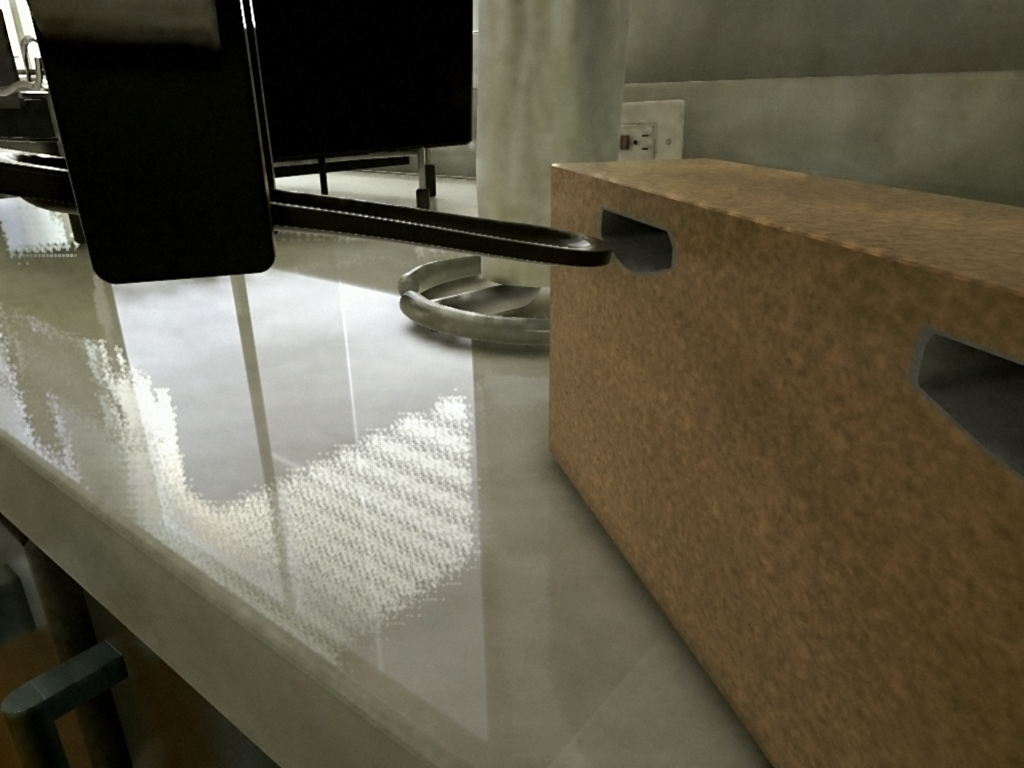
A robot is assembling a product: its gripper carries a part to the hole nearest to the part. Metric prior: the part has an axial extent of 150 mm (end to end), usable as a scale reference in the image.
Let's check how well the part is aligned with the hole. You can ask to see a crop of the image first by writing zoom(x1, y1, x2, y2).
zoom(190, 0, 730, 540)
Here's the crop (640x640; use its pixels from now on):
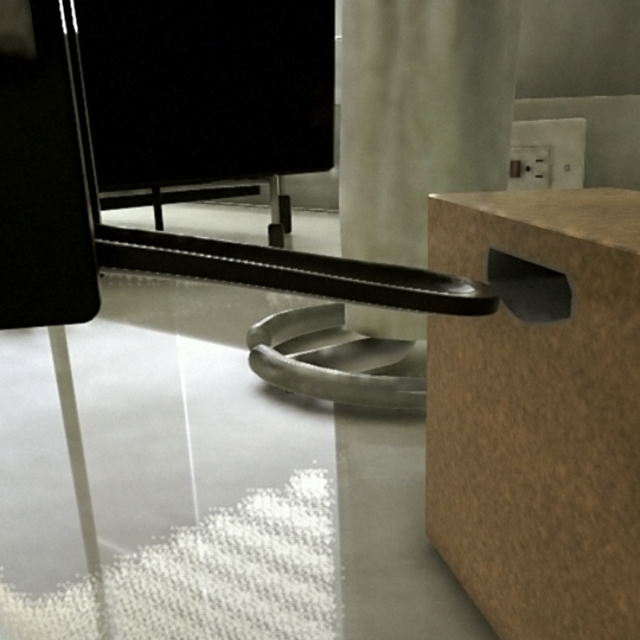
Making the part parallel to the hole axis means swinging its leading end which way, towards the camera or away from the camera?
Towards
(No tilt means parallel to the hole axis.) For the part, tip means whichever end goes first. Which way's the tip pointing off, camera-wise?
Away from the camera.
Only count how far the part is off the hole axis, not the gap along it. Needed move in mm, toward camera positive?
-1 mm
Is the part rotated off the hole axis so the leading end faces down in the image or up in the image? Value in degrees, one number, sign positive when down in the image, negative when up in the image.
7.8
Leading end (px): x=492, y=295
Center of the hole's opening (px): x=524, y=291
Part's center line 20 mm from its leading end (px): x=358, y=285
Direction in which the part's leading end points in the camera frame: [0.95, 0.01, 0.30]
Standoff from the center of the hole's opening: 5 mm
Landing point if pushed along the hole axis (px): x=527, y=293
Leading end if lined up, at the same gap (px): x=489, y=293
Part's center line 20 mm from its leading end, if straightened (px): x=357, y=305
